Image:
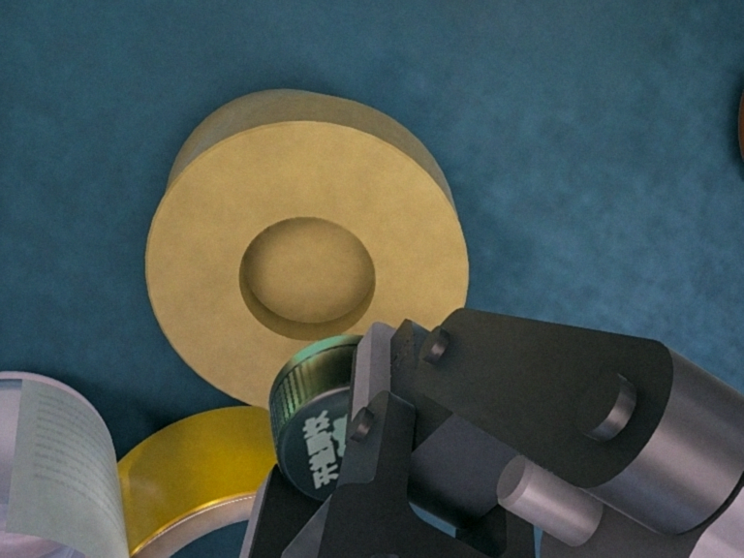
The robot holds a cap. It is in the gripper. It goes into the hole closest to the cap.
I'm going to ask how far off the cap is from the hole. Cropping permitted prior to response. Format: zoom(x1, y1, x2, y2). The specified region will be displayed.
zoom(140, 120, 480, 460)
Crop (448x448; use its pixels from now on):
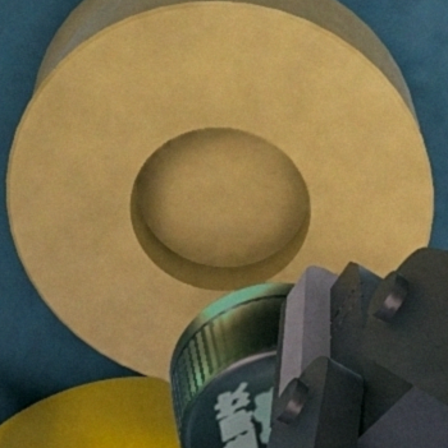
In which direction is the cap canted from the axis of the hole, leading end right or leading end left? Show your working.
Leading end at (267, 364)
10 mm back along its center line: (279, 404)
If it were straight, that would be at (265, 401)
The difference has a component of 14.5 px right
At about 6.73 px/mm, that's 14.5 / 6.73 = 2.2 mm
Its rear end leans asin(2.2 / 10) = 13° that way, so its leading end points left
So: Left
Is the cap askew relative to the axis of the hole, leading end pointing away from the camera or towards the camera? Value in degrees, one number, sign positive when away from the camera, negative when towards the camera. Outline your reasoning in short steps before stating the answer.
Leading end at (267, 364)
10 mm back along its center line: (279, 404)
If it were straight, that would be at (265, 401)
The difference has a component of 3.3 px away from the camera
At about 5.63 px/mm, that's 3.3 / 5.63 = 0.6 mm
Its rear end leans asin(0.6 / 10) = 3° that way, so its leading end points towards the camera
So: -3
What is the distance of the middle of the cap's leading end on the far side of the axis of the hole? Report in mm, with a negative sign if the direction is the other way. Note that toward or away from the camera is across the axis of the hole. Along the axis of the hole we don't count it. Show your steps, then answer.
Leading end at (267, 364), hole at (220, 211)
Gap along the axis ≈ 34.2 mm
Pushed straight in, it lands at (271, 264)
Its miss has a component of 47.4 px away from the camera
Scale that way ≈ 4.92 px/mm
Offset = 47.4 / 4.92 = 9.6 mm
So: 9.6
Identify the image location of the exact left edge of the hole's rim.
(129, 203)
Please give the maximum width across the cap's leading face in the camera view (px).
197 px
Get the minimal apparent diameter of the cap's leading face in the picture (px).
154 px
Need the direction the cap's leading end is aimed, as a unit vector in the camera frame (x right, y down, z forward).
[-0.22, -0.48, 0.85]
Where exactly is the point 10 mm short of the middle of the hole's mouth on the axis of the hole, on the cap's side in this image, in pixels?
(216, 236)
